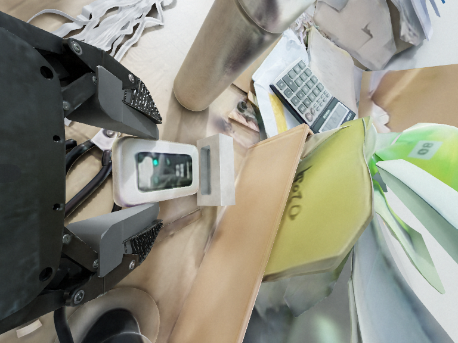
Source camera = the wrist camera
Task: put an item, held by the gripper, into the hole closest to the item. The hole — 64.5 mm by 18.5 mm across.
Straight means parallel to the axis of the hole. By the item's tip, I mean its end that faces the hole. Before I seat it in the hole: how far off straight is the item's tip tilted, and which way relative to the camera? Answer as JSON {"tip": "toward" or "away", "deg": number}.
{"tip": "away", "deg": 9}
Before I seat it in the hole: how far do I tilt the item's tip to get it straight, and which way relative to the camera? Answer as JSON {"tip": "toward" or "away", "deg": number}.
{"tip": "toward", "deg": 9}
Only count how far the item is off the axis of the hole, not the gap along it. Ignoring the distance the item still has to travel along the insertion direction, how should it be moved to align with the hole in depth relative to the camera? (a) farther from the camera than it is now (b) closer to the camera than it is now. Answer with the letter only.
b
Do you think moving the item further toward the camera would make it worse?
No
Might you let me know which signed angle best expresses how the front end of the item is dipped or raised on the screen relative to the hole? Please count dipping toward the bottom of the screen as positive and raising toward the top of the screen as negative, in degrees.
-5°
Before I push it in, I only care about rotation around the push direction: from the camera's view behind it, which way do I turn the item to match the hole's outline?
Counterclockwise
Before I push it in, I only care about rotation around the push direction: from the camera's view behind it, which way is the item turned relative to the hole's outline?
Clockwise
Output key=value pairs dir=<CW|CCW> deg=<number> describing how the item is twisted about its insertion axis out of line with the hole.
dir=CW deg=6
